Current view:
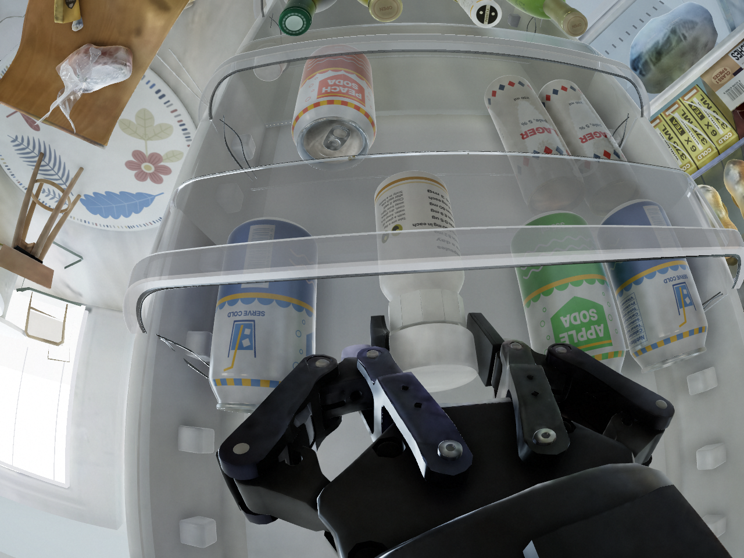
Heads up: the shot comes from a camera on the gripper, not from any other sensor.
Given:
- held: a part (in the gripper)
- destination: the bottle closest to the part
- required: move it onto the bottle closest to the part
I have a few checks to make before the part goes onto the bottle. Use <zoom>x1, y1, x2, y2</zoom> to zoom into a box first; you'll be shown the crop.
<zoom>350, 270, 510, 430</zoom>
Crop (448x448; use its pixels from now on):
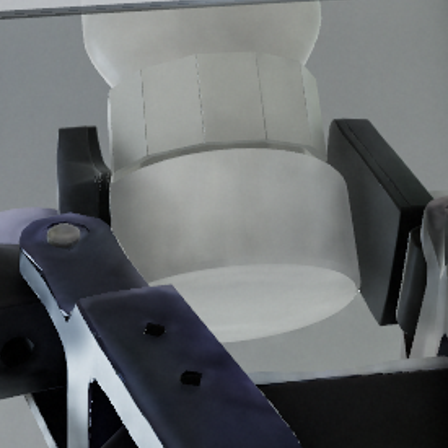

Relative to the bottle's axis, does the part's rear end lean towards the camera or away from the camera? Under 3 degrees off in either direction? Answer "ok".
towards

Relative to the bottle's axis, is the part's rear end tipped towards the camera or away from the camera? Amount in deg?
towards, 10 degrees

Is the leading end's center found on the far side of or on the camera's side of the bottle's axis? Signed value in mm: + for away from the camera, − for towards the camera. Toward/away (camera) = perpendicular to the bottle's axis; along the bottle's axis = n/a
-0.6

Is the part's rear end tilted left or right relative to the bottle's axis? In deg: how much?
right, 1 degree
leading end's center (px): [219, 206]
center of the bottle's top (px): [218, 175]
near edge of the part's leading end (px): [213, 149]
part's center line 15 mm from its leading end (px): [228, 288]
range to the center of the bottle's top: 16.7 cm
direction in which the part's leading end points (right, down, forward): [-0.02, -0.82, 0.57]
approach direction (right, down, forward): [-0.04, -0.90, 0.42]
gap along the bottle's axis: 5.7 mm
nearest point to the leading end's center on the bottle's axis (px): [221, 207]
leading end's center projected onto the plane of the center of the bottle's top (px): [216, 174]
